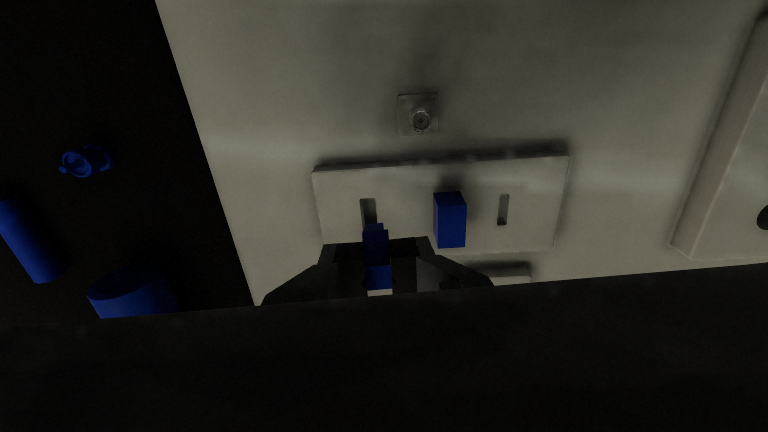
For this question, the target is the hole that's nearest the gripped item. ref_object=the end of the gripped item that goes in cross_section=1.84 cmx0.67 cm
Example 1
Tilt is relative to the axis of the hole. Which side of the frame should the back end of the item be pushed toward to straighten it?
Left

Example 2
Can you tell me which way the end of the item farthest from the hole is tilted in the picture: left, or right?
Right

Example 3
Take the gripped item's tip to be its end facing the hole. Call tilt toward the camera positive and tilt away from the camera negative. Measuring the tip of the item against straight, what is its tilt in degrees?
-4°

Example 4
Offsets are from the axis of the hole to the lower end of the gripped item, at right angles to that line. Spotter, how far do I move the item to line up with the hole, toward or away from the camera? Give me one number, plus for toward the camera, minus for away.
-0.8 mm

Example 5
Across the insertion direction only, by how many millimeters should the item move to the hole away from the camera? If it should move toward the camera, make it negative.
+0.8 mm

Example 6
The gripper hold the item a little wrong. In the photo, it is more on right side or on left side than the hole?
Right side

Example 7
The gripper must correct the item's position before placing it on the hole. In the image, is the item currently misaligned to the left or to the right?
To the right
